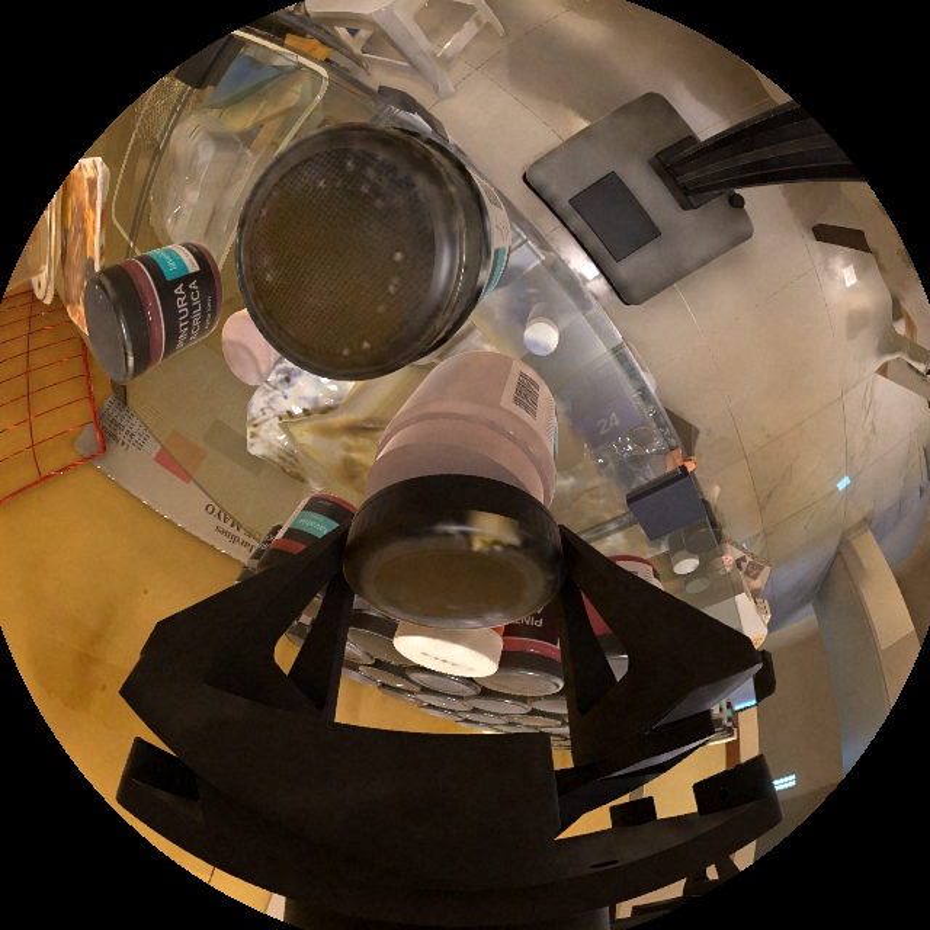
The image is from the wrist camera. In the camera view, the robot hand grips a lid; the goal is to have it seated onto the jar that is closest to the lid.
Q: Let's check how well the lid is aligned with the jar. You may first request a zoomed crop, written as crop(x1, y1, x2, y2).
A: crop(310, 370, 660, 720)
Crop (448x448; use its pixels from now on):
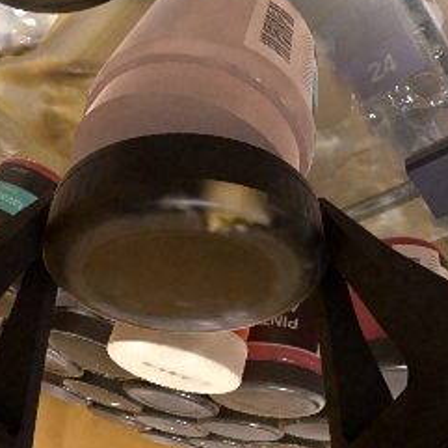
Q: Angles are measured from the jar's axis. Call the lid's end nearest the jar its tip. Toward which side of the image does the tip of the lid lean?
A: Left
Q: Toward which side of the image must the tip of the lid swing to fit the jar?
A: Right
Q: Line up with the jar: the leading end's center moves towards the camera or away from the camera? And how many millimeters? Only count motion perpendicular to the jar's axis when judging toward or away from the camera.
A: 5 mm towards
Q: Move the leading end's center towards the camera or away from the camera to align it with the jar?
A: towards
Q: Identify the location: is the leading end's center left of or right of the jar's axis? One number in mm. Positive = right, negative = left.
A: +6
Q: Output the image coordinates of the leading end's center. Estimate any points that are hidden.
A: [185, 233]
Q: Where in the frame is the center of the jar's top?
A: [177, 190]
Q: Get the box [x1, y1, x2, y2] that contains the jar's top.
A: [70, 92, 295, 258]
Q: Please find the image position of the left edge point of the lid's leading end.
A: [52, 209]
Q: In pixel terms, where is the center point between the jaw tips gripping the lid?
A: [185, 214]
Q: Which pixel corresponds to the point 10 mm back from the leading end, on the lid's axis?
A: [184, 267]
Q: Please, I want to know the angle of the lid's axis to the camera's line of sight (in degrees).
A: 55
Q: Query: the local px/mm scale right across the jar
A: 3.9
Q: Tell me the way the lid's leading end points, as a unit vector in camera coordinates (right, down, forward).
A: [0.01, -0.65, 0.76]
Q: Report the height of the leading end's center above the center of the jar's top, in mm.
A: 9
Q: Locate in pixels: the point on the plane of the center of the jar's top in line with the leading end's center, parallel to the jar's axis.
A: [193, 207]
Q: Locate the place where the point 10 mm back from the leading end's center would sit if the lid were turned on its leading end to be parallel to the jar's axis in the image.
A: [174, 265]
